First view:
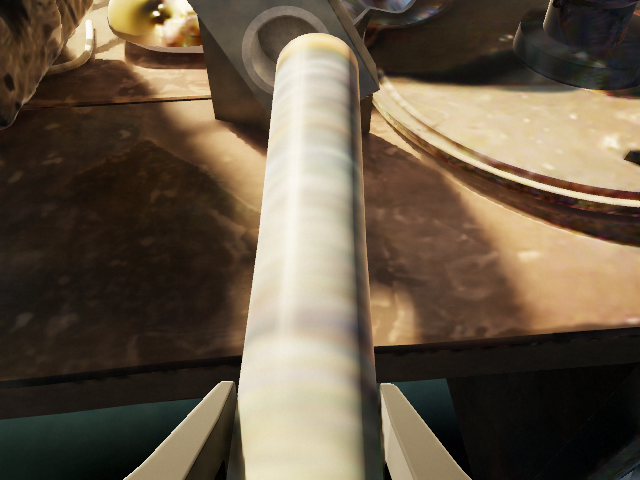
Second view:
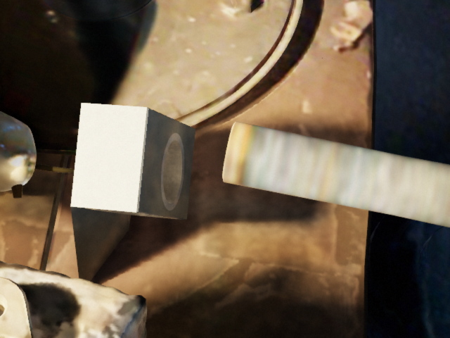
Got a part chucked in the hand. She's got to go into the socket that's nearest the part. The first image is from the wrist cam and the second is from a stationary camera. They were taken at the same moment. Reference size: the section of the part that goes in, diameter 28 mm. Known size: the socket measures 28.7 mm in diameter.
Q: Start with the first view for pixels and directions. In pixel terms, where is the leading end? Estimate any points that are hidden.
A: [317, 69]

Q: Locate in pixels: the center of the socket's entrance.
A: [287, 54]

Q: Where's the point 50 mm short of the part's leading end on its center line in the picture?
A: [314, 168]

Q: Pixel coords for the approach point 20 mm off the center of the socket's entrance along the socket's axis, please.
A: [284, 73]

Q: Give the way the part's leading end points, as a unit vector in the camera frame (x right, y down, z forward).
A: [0.01, -0.76, 0.65]

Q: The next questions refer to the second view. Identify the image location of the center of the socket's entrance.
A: [173, 171]

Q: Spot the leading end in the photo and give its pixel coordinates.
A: [228, 151]

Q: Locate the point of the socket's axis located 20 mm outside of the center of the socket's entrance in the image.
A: [215, 175]

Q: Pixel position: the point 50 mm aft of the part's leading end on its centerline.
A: [336, 173]

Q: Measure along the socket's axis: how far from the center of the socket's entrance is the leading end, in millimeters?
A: 23.6 mm

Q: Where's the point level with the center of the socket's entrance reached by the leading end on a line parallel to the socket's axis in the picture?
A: [178, 147]

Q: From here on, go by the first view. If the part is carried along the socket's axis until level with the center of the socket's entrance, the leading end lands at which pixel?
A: [319, 47]

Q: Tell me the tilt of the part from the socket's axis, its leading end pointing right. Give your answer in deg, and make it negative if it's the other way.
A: -2

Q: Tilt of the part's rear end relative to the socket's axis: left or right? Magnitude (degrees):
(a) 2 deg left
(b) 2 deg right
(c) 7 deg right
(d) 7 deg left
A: b

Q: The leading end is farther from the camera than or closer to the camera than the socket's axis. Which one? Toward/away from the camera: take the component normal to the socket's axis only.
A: Closer

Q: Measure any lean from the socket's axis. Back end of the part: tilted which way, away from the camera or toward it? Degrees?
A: Away from the camera, 12°

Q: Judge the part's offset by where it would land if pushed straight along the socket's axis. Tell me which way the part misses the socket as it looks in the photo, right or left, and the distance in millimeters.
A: Right, 11.3 millimeters

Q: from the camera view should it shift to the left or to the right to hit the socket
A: to the left
